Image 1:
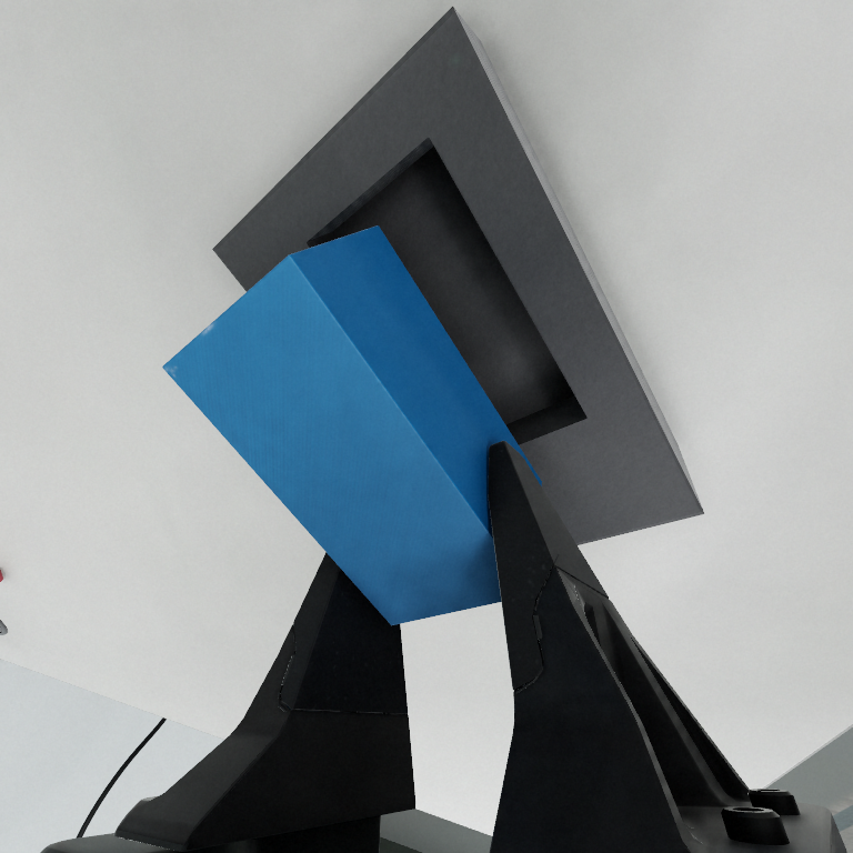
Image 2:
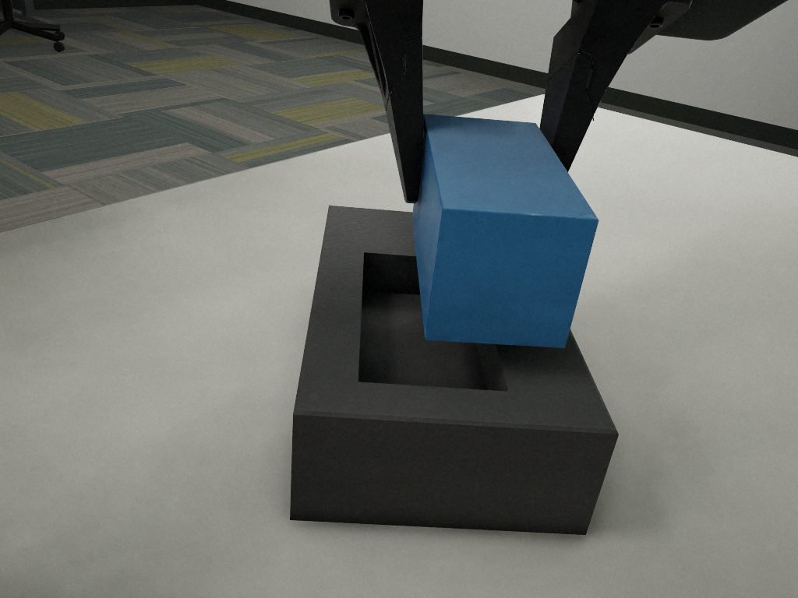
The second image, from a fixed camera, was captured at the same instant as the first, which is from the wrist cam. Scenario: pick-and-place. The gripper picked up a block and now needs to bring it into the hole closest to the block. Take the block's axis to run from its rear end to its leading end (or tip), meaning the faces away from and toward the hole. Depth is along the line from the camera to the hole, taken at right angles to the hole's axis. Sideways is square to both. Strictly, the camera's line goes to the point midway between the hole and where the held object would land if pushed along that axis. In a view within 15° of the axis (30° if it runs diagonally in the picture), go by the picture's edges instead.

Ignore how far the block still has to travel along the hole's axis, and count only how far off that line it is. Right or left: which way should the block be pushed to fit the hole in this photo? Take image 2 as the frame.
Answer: It should be pushed to the left.
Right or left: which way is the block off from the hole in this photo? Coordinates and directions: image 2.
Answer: It's off to the right.
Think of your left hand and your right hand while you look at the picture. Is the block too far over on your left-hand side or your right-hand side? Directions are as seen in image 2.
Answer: It's too far over on the right-hand side.
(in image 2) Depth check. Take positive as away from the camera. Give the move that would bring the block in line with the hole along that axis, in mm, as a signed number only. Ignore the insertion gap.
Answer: -10.4
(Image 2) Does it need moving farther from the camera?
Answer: No.
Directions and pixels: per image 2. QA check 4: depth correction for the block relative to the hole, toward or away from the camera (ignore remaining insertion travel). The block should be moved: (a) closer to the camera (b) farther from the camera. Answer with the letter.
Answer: a
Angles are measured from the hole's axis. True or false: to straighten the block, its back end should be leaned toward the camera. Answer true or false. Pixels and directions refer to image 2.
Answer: false
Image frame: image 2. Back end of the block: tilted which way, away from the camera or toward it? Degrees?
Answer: Toward the camera, 2°
